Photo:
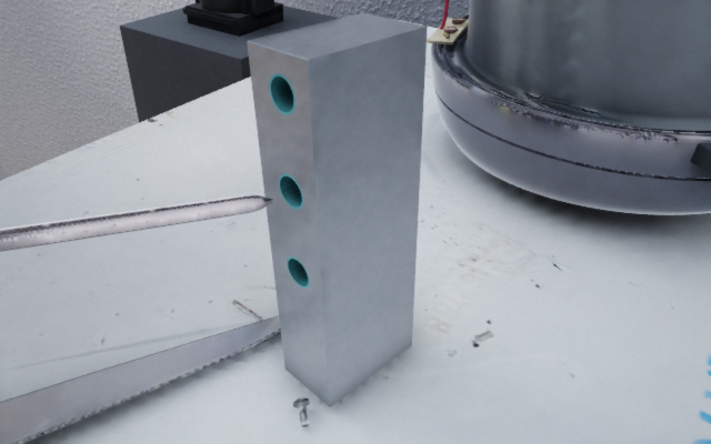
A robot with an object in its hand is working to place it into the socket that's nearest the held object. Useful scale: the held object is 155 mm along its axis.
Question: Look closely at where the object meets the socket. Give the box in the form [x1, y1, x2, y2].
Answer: [180, 110, 370, 300]
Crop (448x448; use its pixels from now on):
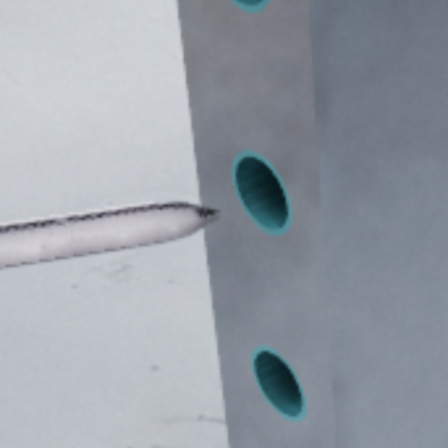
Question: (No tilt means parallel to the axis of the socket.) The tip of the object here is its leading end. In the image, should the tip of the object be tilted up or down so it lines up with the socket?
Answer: up
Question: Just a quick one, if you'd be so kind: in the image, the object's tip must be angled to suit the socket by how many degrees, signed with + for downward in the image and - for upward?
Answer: -14°
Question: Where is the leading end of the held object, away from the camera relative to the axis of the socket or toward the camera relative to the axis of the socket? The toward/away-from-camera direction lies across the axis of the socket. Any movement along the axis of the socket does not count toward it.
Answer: Toward
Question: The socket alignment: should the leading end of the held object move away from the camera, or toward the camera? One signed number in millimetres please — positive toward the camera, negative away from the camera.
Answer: -2
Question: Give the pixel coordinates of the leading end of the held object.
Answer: (218, 214)
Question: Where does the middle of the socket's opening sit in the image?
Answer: (261, 193)
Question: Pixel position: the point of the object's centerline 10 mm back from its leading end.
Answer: (128, 226)
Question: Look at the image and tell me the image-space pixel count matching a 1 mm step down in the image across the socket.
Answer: 9.4
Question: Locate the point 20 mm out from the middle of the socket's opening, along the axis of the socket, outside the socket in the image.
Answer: (101, 265)
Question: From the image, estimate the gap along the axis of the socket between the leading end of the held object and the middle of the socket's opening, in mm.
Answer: 7 mm
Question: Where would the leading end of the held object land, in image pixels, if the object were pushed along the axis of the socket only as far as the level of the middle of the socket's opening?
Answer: (272, 190)
